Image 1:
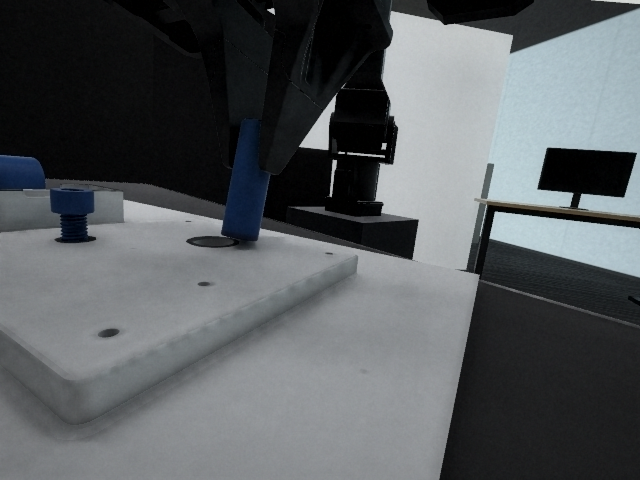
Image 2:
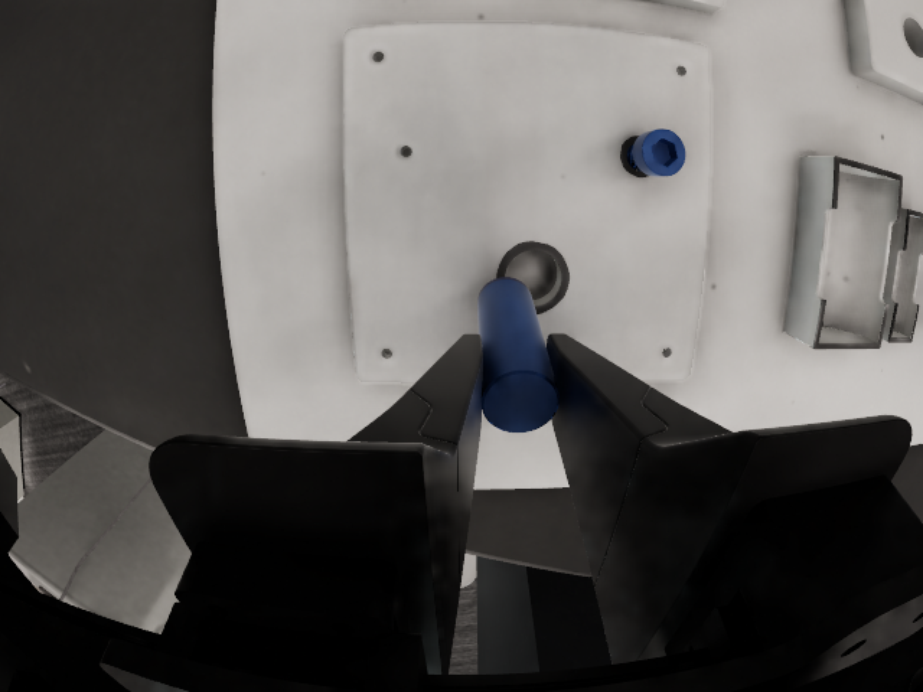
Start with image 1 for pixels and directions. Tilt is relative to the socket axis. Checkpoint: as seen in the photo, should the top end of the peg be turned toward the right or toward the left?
left
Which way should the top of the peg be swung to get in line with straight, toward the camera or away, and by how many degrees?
Toward the camera, 8°
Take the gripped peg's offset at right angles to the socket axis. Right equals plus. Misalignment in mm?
10.8 mm
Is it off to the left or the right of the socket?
right
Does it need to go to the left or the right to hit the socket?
left
